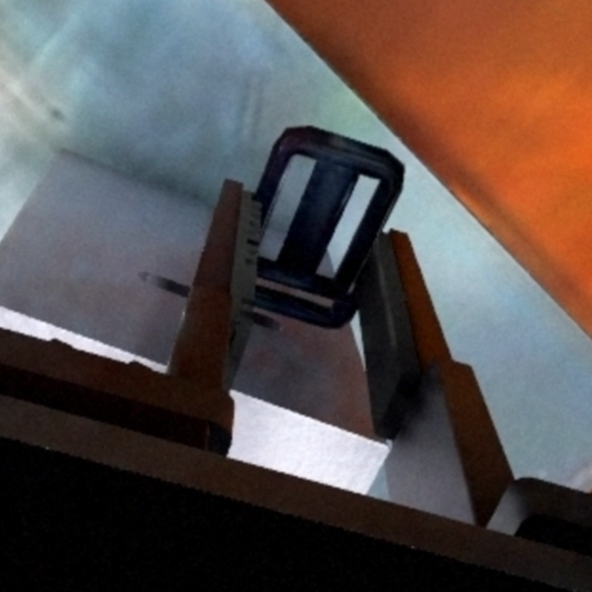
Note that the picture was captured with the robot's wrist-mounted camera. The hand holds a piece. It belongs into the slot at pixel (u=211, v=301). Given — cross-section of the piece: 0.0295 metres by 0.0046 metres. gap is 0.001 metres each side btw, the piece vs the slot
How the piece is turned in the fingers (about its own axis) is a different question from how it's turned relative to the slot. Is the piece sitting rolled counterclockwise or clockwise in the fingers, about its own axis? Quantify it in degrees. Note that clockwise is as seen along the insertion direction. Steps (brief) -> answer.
Across its leading end, its midline runs from (211, 291) to (340, 330)
Square in the fingers, that would run from (211, 292) to (340, 329)
So it's rolled about 1° clockwise
Final answer: 1° clockwise
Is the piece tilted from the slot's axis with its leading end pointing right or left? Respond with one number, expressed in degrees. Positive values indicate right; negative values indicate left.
2
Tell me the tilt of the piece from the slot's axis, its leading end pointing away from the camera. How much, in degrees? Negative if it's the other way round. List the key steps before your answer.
If it were straight, the piece would be seen about 71° from end-on
It's seen about 46° from end-on
Its rear end leans 71 - 46 = 25° toward the camera, so its leading end points away from the camera
Final answer: 25
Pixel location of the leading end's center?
(276, 311)
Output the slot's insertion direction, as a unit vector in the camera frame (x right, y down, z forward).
[-0.38, 0.85, 0.36]
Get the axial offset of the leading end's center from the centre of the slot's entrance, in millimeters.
3.6
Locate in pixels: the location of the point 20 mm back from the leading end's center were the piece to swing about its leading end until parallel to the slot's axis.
(316, 222)
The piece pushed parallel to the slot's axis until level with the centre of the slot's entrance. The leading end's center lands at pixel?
(269, 326)
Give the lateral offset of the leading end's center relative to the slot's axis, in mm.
12.8
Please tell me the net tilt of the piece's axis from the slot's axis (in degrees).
25
